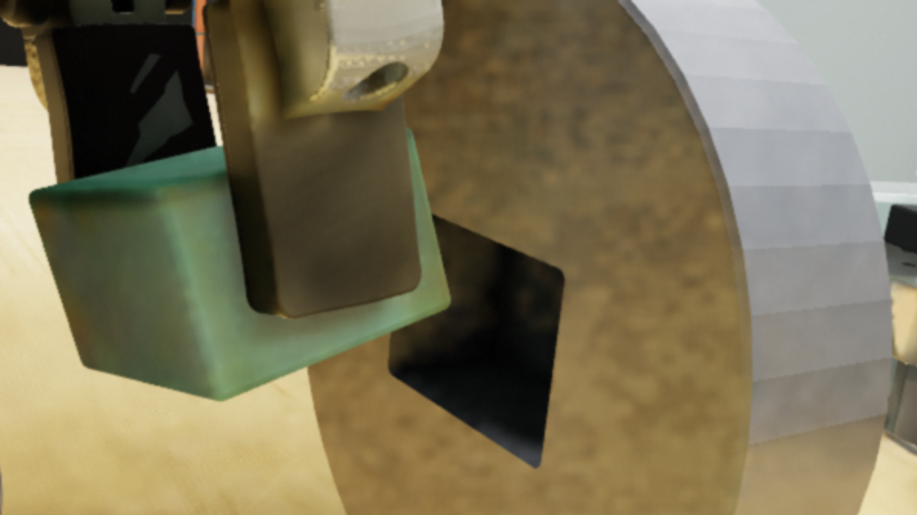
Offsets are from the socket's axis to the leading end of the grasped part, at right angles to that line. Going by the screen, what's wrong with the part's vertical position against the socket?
It's high
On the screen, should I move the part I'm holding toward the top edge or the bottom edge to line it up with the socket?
bottom
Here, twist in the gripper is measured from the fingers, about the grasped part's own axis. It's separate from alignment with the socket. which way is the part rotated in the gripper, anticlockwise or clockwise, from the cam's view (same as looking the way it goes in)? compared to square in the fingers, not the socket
anticlockwise
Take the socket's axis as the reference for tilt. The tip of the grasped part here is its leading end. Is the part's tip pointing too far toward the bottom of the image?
No
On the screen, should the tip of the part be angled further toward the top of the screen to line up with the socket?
No
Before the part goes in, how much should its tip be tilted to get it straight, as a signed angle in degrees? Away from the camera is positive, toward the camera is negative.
-5°
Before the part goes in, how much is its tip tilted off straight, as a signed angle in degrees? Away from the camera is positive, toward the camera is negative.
+5°
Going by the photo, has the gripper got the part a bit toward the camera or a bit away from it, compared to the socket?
A bit away from the camera, 5 mm.
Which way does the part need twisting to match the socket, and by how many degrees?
Clockwise, 12°
